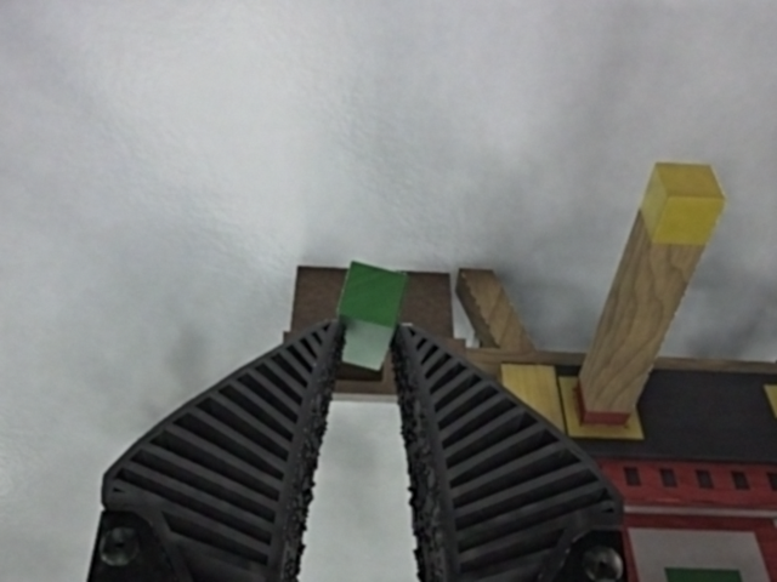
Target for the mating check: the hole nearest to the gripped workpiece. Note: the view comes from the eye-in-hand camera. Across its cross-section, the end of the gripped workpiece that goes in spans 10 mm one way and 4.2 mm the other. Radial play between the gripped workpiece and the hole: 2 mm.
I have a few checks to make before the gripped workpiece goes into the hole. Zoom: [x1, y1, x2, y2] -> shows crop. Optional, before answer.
[290, 310, 420, 440]
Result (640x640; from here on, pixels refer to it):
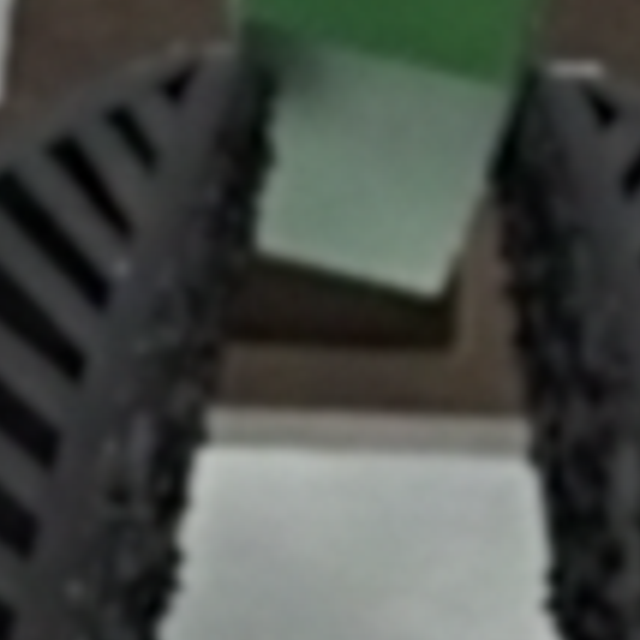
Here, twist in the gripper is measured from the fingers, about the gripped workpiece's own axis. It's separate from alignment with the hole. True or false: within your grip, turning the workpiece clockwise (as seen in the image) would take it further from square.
True
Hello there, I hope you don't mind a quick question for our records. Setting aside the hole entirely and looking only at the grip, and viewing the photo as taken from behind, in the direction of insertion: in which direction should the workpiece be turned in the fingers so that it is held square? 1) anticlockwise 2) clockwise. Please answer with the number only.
1
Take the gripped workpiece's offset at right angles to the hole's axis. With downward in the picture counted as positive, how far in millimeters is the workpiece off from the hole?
+2 mm
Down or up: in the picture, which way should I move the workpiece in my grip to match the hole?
up
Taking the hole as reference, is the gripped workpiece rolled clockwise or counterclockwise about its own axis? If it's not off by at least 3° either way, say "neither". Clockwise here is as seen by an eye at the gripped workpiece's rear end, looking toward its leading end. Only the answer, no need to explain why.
Clockwise
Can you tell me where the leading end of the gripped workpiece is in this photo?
[353, 245]
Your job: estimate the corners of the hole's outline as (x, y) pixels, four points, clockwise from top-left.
[226, 206], [465, 216], [460, 355], [220, 346]
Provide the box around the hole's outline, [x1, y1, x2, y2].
[220, 206, 465, 355]
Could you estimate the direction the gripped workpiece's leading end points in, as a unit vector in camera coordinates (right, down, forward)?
[-0.05, 0.22, 0.97]
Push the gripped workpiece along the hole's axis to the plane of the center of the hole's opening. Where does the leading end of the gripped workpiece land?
[340, 319]
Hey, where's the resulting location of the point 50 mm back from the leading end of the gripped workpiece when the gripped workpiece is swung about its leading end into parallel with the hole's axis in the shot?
[385, 68]
